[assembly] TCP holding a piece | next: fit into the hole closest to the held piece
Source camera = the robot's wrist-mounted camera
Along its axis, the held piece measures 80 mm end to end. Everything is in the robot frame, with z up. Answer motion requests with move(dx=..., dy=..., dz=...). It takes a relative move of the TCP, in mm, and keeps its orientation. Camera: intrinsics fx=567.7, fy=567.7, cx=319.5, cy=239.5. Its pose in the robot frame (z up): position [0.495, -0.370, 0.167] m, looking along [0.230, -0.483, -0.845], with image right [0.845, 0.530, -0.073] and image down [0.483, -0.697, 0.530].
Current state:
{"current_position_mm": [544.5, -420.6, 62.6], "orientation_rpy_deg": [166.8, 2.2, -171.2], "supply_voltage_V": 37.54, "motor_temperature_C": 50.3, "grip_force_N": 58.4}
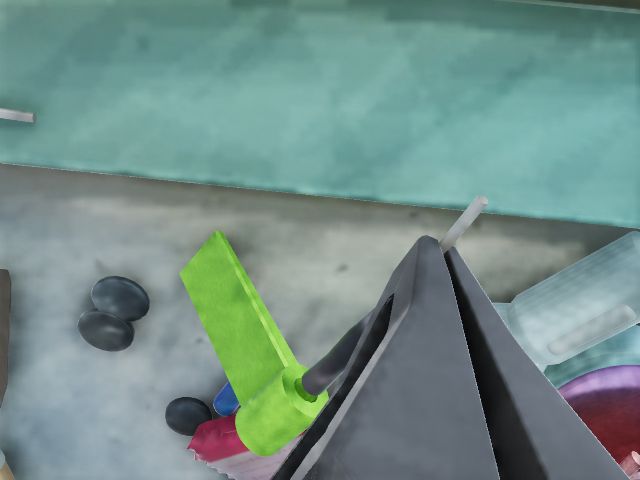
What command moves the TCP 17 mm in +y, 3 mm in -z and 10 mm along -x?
move(dx=-10.0, dy=17.0, dz=-3.0)
